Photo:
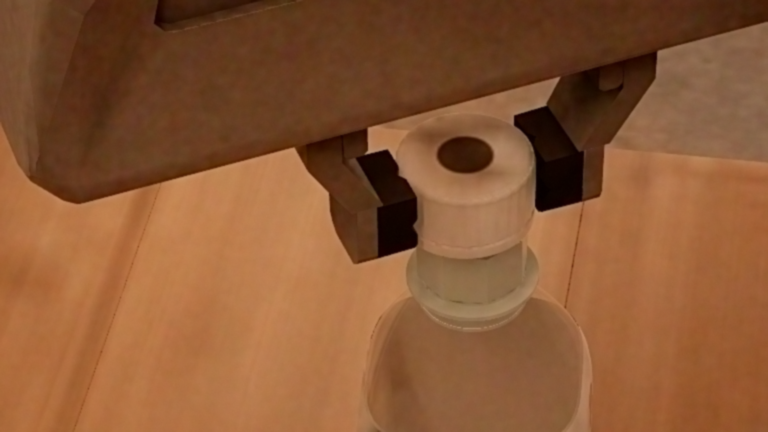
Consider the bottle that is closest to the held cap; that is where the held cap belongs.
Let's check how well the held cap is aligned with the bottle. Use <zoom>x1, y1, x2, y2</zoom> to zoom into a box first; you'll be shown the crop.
<zoom>360, 70, 590, 300</zoom>
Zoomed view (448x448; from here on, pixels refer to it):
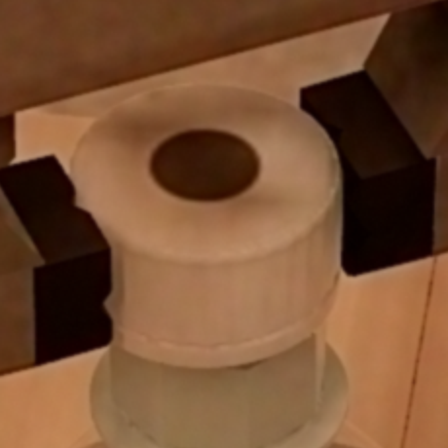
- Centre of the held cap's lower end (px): (205,278)
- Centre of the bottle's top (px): (217,294)
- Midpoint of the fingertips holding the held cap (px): (207,288)
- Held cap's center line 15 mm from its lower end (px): (205,181)
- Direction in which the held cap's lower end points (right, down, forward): [0.02, 0.74, 0.67]
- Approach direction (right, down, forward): [0.04, 0.74, 0.68]
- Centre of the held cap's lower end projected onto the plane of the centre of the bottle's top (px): (205,299)
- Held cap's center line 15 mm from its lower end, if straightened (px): (203,182)

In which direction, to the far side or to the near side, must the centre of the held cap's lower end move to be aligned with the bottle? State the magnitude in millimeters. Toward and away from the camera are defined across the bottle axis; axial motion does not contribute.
Far side, 1 mm

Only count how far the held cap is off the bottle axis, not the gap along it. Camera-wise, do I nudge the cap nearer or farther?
farther
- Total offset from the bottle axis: 2 mm
